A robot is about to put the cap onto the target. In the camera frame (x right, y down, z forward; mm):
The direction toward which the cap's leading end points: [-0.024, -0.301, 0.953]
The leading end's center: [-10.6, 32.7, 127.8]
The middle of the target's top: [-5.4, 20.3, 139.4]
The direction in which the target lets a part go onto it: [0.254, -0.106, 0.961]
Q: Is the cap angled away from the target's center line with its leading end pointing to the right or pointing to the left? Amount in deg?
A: left, 16°

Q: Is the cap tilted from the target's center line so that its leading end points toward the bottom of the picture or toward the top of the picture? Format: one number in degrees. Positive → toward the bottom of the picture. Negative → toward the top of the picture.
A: -11

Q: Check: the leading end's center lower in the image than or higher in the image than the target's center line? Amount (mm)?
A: lower, 11 mm

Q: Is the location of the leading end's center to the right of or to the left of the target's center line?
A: left
